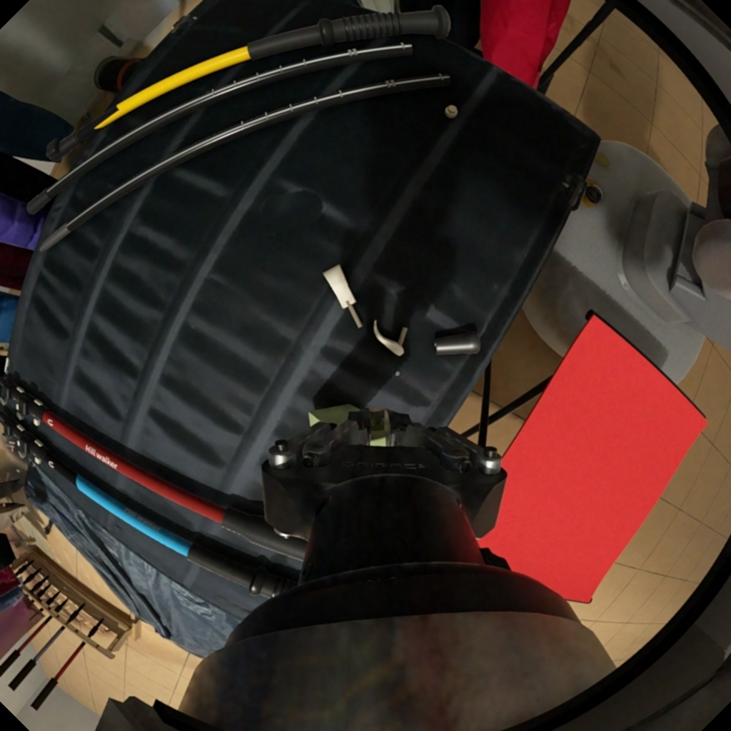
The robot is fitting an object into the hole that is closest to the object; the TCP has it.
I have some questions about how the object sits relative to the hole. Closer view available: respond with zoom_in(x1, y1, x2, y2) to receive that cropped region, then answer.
zoom_in(330, 370, 430, 470)
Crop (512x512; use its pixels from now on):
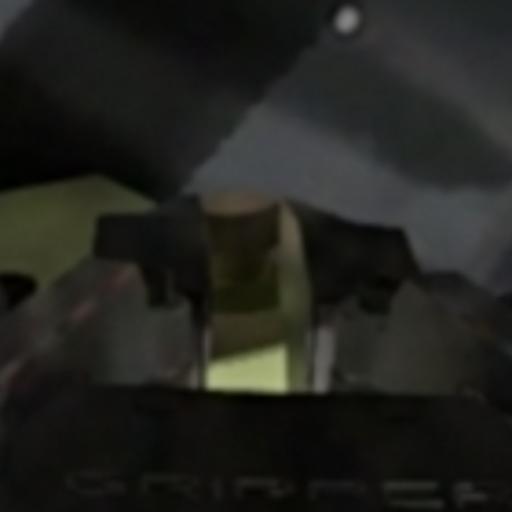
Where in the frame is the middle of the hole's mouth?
[242, 298]
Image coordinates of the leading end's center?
[240, 273]
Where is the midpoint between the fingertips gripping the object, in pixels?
[235, 210]
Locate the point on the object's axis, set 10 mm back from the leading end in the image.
[235, 202]
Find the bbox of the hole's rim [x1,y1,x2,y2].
[192, 282, 293, 314]
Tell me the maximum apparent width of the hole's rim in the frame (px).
101 px
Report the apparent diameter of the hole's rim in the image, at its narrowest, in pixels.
31 px
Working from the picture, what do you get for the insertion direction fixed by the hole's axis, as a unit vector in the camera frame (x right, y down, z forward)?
[0.09, 0.99, 0.13]
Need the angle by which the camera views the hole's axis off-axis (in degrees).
72°
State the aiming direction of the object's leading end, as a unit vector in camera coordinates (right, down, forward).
[0.08, 0.99, 0.15]
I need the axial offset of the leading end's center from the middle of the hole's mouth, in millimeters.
2 mm
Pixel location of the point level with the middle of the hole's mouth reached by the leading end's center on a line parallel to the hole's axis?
[242, 289]
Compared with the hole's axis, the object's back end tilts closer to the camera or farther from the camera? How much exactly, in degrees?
closer, 1°
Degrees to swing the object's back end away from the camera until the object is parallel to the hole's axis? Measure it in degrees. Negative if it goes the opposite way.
1
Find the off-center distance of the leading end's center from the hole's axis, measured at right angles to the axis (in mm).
4 mm
